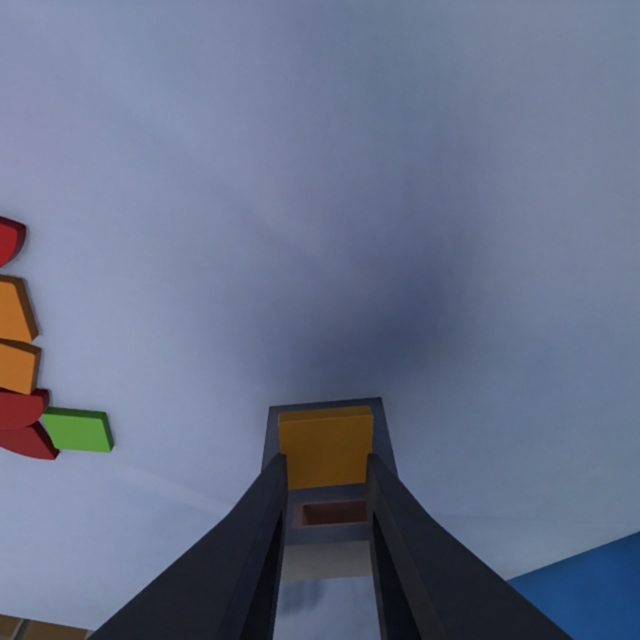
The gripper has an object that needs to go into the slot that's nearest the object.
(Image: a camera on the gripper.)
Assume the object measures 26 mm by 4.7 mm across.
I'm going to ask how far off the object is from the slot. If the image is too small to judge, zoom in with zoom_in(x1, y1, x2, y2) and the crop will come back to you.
zoom_in(250, 410, 420, 580)
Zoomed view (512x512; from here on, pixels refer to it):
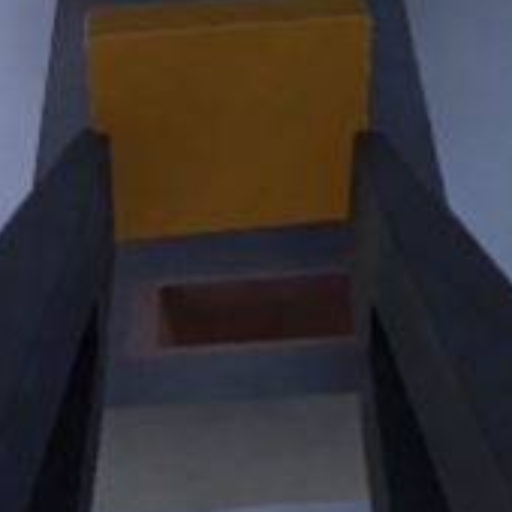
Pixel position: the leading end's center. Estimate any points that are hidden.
(231, 210)
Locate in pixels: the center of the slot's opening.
(280, 308)
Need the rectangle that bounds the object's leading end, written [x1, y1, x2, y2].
[103, 180, 361, 243]
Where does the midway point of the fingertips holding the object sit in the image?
(232, 179)
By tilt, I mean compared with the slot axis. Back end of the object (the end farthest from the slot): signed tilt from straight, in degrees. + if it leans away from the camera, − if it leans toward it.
9°
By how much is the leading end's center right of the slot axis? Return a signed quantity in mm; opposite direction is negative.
-3.7
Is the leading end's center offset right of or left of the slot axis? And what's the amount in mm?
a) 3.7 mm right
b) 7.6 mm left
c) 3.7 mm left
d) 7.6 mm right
c
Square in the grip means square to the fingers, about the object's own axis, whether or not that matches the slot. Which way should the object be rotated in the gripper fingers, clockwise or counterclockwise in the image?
Clockwise
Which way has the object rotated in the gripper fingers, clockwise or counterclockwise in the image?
Counterclockwise
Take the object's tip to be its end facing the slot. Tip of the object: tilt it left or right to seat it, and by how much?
Right by 6°
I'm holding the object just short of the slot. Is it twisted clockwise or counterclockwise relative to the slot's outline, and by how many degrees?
Counterclockwise, 5 degrees.
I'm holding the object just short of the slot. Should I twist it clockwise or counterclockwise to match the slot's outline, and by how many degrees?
Clockwise, 5 degrees.
